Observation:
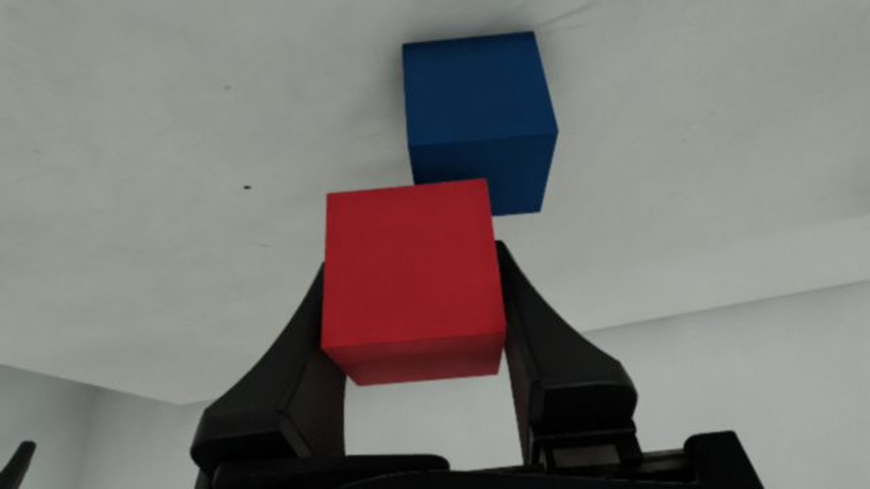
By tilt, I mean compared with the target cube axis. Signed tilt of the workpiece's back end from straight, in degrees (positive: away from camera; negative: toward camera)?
+2°

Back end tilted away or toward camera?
away

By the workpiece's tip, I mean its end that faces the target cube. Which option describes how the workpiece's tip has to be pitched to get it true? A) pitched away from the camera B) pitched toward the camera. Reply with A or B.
A

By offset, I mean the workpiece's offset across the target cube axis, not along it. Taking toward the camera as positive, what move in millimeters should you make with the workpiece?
-2.2 mm

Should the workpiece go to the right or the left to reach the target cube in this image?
The right

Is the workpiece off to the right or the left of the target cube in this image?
The left

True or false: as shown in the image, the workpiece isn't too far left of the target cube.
False
